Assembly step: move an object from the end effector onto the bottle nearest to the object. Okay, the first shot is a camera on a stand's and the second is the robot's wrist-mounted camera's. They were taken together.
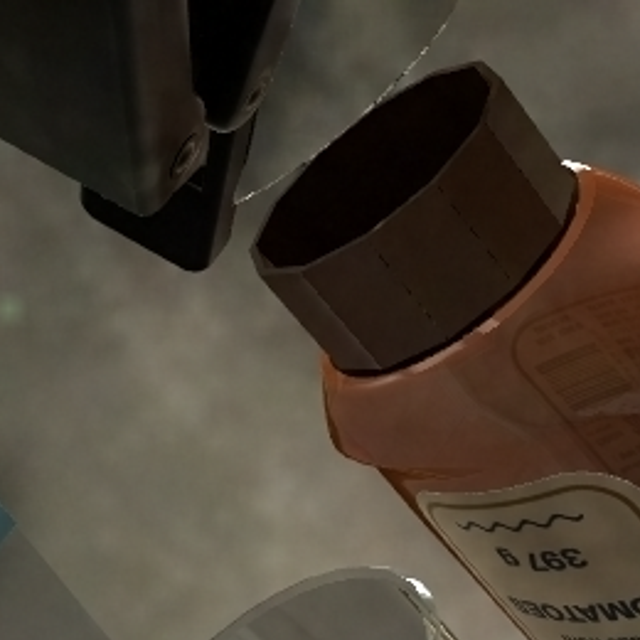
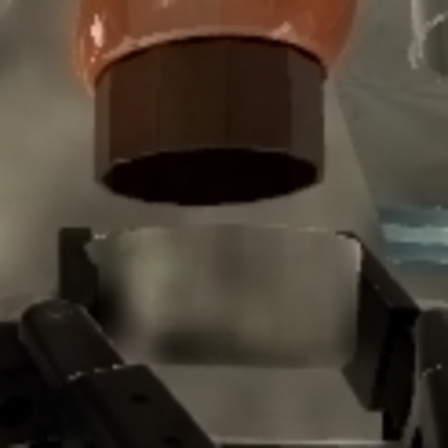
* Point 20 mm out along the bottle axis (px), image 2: (206, 273)
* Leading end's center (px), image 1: (316, 90)
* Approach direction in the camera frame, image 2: [0.03, -0.99, 0.15]
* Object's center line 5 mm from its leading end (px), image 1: (294, 63)
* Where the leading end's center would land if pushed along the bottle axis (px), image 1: (378, 167)
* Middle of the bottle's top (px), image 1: (370, 165)
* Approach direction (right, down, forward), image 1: [0.60, 0.65, 0.46]
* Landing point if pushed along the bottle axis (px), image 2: (216, 177)
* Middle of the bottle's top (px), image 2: (206, 181)
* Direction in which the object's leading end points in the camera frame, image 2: [0.04, -0.99, 0.14]
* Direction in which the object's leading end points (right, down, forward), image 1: [0.60, 0.66, 0.45]
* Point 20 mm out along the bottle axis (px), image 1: (288, 62)
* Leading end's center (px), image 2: (217, 248)
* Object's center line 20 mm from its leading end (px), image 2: (216, 345)
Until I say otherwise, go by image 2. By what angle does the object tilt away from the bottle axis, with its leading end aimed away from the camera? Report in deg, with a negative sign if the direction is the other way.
-1
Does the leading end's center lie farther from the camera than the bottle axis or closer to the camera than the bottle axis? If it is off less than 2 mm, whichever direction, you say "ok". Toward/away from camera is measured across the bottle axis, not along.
Closer
